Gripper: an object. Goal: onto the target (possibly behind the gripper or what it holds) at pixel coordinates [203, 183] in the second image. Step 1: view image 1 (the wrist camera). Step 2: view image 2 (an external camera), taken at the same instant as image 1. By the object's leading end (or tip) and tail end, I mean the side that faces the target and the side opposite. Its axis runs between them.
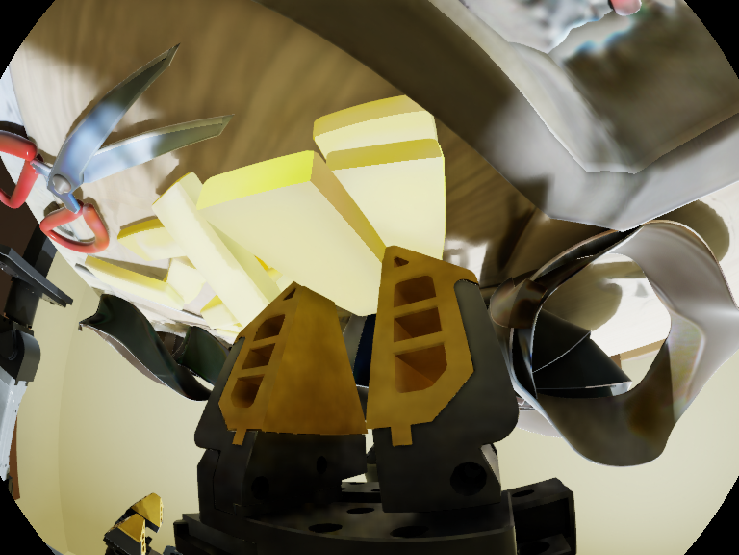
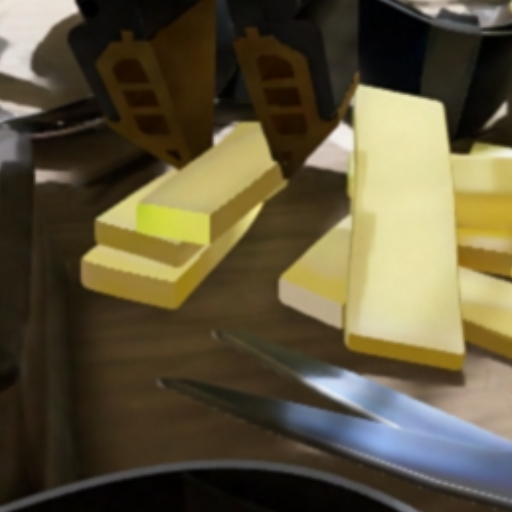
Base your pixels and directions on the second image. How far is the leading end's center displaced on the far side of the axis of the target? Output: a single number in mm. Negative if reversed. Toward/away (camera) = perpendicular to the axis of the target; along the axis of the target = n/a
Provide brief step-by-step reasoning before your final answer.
The second image: leading end at (234, 188), target at (203, 183)
The first image: leading end at (340, 249), target at (399, 243)
Let g be the gap along the axis, d the offset away from the second image's camera, and s the offset to the right in the second image
s ≈ 10.7 mm
In the second image it looks -1.5 mm out along the axis: 0.9 g + 0.43 d - 0.01 s = -1.5
In the first image it looks -19.5 mm across the axis (right is positive): 0.59 d - 0.81 s = -19.5
Solving: g = 7.2 mm, d = -18.4 mm
Answer: -18.4
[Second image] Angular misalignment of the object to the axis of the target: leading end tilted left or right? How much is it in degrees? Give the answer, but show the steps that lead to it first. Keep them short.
Leading end at (234, 188)
10 mm back along its center line: (232, 158)
If it were straight, that would be at (236, 160)
The difference has a component of 3.3 px left
At about 3.1 px/mm, that's 3.3 / 3.1 = 1.1 mm
Its tail end leans asin(1.1 / 10) = 6° that way, so its leading end points right
Answer: right, 6 degrees
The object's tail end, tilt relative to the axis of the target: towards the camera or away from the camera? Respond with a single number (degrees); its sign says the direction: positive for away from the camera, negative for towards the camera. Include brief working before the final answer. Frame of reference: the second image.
Leading end at (234, 188)
10 mm back along its center line: (232, 158)
If it were straight, that would be at (236, 160)
The difference has a component of 1.8 px away from the camera
At about 1.27 px/mm, that's 1.8 / 1.27 = 1.4 mm
Its tail end leans asin(1.4 / 10) = 8° that way, so its leading end points towards the camera
Answer: 8
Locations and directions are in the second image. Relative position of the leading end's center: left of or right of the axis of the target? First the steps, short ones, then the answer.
Leading end at (234, 188), target at (203, 183)
Gap along the axis ≈ 7.3 mm
Pushed straight on, it lands at (234, 208)
Its miss has a component of 31.9 px right
Scale that way ≈ 2.98 px/mm
Offset = 31.9 / 2.98 = 10.7 mm
Answer: right
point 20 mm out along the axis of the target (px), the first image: (399, 294)
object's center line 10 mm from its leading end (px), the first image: (343, 276)
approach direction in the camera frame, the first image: [0.04, -0.90, 0.43]
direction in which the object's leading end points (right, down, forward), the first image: [-0.13, -0.91, 0.40]
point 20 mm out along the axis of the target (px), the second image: (204, 130)
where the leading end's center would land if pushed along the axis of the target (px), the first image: (342, 231)
